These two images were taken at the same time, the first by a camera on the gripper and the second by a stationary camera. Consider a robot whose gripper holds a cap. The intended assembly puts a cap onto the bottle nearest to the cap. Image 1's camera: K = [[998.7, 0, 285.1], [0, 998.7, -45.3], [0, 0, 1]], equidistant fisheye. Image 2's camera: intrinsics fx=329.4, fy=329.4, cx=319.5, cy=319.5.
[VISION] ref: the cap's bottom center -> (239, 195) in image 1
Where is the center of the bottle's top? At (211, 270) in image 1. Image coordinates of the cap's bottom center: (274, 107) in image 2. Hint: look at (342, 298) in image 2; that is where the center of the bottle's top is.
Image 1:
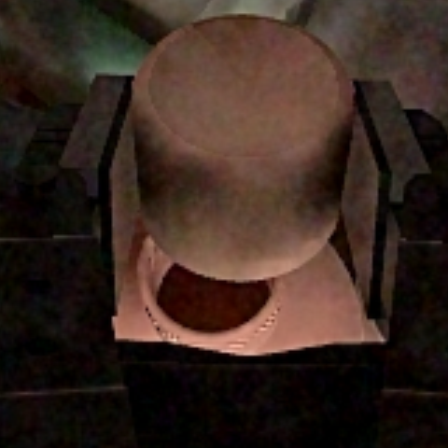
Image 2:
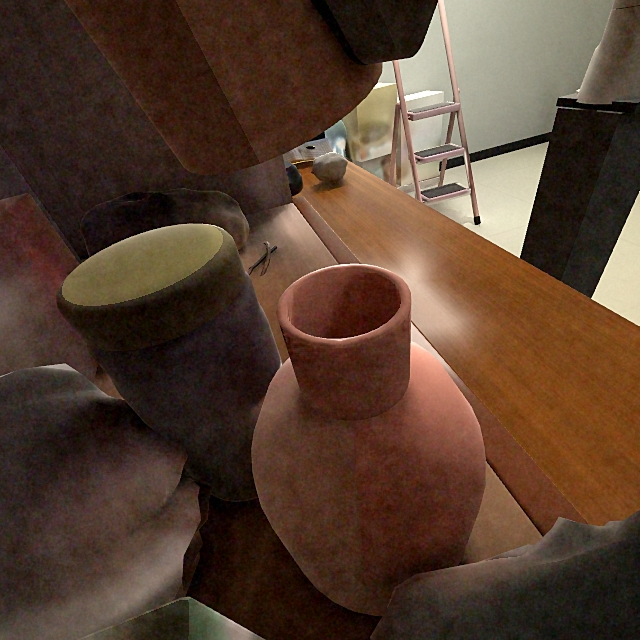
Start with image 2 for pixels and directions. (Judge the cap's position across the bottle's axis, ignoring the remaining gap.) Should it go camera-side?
Yes.

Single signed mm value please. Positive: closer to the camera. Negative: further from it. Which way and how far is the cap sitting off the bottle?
-1.7

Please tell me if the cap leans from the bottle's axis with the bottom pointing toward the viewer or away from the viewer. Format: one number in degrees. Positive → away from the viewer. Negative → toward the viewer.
12

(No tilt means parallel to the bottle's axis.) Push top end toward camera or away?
away

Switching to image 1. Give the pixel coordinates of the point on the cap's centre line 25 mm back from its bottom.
(243, 95)

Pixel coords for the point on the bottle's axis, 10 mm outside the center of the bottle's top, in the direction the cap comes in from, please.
(210, 256)

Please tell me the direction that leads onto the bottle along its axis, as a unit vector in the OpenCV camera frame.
[-0.05, 0.55, 0.83]

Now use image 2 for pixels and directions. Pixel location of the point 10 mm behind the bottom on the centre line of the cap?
(240, 27)

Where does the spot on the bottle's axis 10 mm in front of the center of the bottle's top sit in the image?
(336, 259)

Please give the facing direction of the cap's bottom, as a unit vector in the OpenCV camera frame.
[0.34, 0.57, 0.75]

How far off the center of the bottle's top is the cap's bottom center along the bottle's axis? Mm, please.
37.3 mm

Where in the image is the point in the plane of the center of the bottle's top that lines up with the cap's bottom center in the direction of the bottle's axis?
(314, 299)

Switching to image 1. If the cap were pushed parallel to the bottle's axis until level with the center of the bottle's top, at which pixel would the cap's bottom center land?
(238, 257)

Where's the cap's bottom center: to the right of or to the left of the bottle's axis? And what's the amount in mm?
right, 5.6 mm
